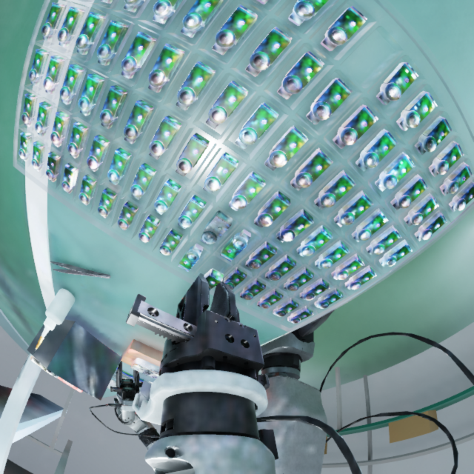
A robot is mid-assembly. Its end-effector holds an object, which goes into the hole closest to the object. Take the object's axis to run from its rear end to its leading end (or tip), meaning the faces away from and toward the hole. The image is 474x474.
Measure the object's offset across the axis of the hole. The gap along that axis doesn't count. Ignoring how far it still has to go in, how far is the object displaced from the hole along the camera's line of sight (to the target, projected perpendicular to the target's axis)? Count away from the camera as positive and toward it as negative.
-4.1 mm
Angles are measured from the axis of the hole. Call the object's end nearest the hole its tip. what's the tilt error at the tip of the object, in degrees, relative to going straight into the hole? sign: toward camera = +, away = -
+7°
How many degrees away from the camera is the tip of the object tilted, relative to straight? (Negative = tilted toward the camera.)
-7°
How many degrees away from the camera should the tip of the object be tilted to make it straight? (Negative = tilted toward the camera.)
7°
